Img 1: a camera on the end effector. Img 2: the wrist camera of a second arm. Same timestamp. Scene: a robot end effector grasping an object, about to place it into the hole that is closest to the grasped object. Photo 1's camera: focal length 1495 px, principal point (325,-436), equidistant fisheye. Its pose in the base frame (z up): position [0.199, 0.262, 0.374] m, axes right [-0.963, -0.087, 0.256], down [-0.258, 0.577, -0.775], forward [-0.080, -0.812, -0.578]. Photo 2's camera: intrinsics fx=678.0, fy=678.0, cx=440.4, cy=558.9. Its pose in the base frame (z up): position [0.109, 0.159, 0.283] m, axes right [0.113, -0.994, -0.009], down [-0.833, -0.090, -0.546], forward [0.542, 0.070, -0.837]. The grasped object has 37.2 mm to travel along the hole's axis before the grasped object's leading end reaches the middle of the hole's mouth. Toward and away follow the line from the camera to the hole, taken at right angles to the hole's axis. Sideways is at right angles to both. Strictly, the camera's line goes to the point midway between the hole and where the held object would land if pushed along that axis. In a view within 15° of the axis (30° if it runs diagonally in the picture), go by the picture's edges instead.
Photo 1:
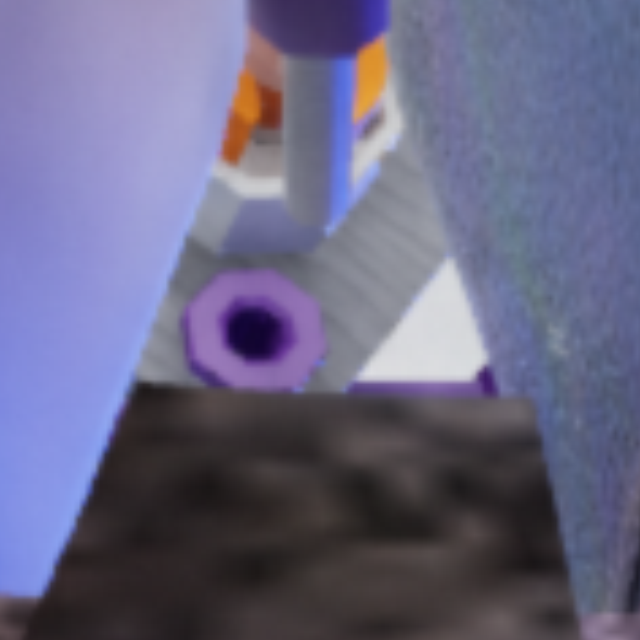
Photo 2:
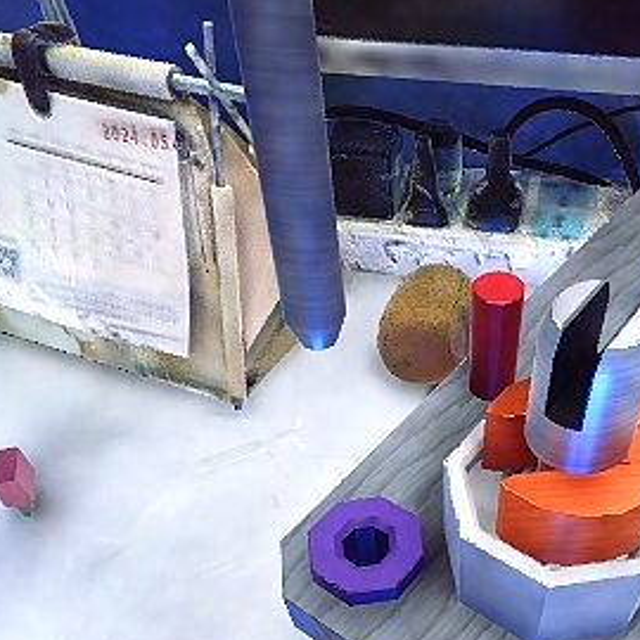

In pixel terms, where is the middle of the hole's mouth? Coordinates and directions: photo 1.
(257,330)
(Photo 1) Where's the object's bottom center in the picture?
(316,213)
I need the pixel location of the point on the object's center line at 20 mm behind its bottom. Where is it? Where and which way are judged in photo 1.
(318,121)
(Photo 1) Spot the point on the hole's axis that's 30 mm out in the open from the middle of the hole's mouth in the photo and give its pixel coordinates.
(316,231)
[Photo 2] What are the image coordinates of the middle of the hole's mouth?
(365,541)
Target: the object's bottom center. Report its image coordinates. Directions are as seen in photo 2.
(319,344)
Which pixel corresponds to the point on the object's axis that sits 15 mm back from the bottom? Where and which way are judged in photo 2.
(299,201)
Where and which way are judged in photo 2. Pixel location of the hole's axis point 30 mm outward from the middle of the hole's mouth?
(340,402)
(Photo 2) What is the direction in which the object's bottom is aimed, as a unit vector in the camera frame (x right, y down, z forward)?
[0.01, 0.73, 0.68]
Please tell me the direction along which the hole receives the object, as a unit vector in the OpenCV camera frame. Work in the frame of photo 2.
[0.01, 0.55, 0.84]
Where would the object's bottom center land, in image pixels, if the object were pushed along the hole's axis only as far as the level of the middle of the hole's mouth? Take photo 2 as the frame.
(356,532)
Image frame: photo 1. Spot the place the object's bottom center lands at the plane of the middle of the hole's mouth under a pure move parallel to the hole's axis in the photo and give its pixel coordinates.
(243,339)
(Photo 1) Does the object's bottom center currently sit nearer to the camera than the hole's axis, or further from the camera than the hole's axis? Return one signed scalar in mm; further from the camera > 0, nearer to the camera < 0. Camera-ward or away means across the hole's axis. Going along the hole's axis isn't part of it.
-2.2
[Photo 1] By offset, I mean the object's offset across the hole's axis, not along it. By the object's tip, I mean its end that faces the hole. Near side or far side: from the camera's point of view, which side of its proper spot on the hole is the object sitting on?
Near side
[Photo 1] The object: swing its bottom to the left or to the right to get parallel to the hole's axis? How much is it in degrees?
12 degrees left
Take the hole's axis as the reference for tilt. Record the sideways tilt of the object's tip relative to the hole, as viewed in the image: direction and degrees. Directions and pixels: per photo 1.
Right, 12°
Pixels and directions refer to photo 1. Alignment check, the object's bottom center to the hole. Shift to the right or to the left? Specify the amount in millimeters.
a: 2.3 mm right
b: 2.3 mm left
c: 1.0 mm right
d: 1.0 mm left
c
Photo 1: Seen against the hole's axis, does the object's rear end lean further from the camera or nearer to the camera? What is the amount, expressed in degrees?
7 degrees nearer
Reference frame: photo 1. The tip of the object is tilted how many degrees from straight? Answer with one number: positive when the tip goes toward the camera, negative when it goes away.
-7°
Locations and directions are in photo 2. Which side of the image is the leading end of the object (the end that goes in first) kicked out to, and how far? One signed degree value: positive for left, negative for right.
3°
